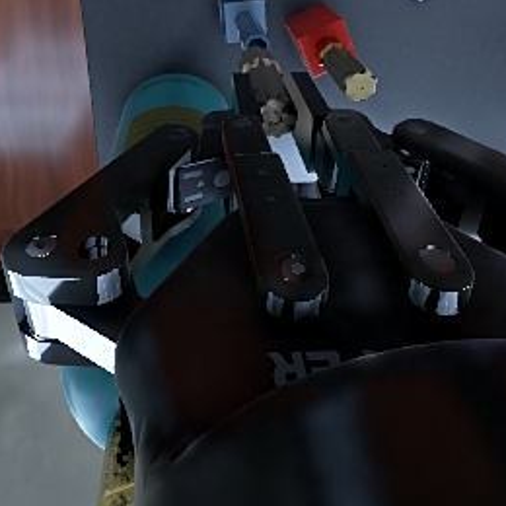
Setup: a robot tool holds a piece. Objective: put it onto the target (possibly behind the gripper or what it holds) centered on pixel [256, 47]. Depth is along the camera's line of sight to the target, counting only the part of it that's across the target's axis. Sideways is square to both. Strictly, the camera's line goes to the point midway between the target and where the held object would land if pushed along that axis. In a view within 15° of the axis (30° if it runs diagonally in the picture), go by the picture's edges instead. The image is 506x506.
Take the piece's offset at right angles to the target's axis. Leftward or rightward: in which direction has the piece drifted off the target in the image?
Leftward
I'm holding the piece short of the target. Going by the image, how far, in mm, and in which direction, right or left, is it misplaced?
3.0 mm, left
